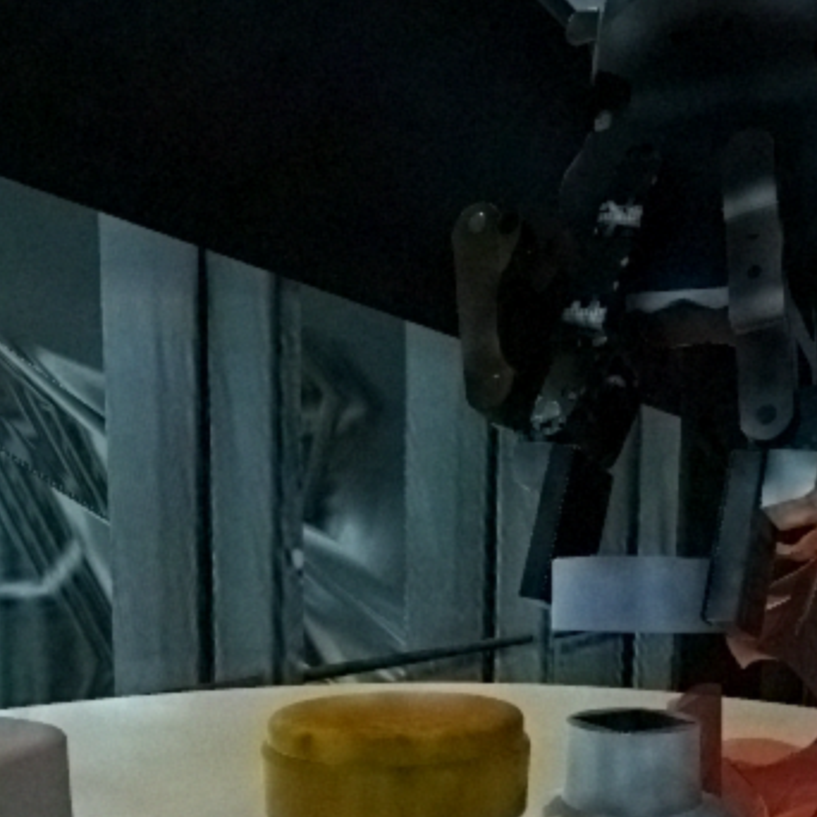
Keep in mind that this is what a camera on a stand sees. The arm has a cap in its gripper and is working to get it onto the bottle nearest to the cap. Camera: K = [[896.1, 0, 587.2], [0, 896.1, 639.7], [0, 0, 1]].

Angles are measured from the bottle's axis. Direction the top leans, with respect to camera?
Away from the camera.

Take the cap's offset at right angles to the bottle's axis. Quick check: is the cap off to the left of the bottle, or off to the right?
It's off to the right.

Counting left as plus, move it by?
1.0 mm

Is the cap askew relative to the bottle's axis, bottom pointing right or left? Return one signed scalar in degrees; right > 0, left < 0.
0

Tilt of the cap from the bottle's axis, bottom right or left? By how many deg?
0°

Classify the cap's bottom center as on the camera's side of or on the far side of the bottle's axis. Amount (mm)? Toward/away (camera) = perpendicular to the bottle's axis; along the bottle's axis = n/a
Hard to tell from this view: probably between 8.0 mm to the camera's side and 4.0 mm to the far side. I'd look again from closer, or from another side.

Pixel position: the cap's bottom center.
x=638, y=629

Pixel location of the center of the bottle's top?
x=632, y=720

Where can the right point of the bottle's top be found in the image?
x=700, y=721

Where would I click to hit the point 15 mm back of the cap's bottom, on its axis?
x=639, y=563

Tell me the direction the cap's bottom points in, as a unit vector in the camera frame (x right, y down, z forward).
[-0.01, 1.00, 0.04]

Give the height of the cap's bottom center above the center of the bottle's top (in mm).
21.2 mm

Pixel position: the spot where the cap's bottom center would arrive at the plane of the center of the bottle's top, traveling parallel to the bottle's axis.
x=637, y=722

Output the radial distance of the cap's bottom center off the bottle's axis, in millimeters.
2.3 mm
